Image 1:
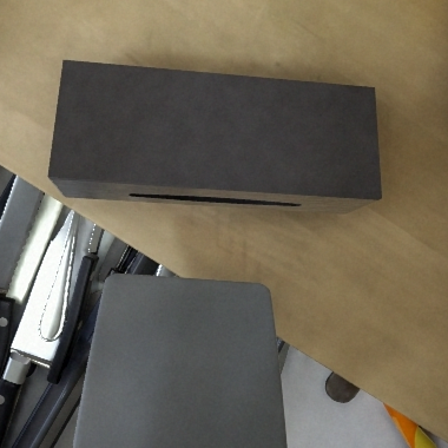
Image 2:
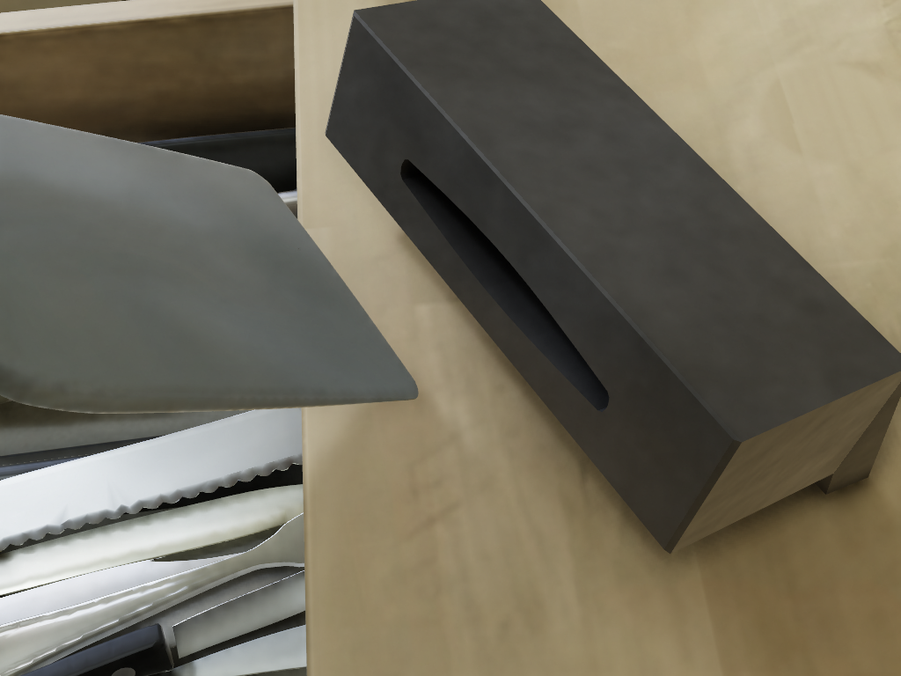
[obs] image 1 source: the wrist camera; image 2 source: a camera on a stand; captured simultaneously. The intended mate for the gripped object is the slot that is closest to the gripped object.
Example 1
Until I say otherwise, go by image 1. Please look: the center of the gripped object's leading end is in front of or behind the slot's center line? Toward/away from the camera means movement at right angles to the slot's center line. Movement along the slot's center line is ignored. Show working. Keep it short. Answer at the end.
Image 1: leading end at (188, 277), slot at (216, 200)
Image 2: leading end at (339, 277), slot at (498, 277)
Let g be the gap along the axis, d the offset away from image 1's camera, and s the offset to the right in image 1
s ≈ -8.4 mm
In image 1 it looks 25.8 mm out along the axis: 0.98 g + 0.2 d + 0.01 s = 25.8
In image 2 it looks -7.4 mm across the axis (down is positive): 0.68 d + 0.73 s = -7.4
Solving: g = 26.8 mm, d = -1.9 mm
=> In front
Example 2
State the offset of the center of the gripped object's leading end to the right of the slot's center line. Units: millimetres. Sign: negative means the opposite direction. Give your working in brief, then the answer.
Leading end at (188, 277), slot at (216, 200)
Gap along the axis ≈ 26.8 mm
Pushed straight in, it lands at (192, 198)
Its miss has a component of 24.2 px to the left
Scale that way ≈ 2.89 px/mm
Offset = 24.2 / 2.89 = 8.4 mm
=> -8.4
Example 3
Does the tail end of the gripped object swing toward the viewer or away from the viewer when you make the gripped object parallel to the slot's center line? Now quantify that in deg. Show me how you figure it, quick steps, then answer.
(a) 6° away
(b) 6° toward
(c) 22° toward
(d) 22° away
If it were straight, the gripped object would be seen about 87° from end-on
It's seen about 65° from end-on
Its tail end leans 87 - 65 = 22° toward the viewer, so its leading end points away from the viewer
=> d
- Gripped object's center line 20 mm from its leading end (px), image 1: (186, 339)
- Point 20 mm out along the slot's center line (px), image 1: (214, 258)
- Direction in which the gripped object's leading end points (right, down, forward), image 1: [0.01, -0.78, 0.62]
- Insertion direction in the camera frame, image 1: [0.04, -0.96, 0.27]
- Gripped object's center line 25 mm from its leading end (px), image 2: (216, 267)
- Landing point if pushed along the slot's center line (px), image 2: (471, 240)
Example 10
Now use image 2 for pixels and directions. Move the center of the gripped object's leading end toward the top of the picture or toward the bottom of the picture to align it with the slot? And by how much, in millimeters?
7.3 mm down
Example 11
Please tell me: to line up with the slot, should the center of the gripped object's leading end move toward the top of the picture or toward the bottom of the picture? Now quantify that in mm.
7.3 mm down
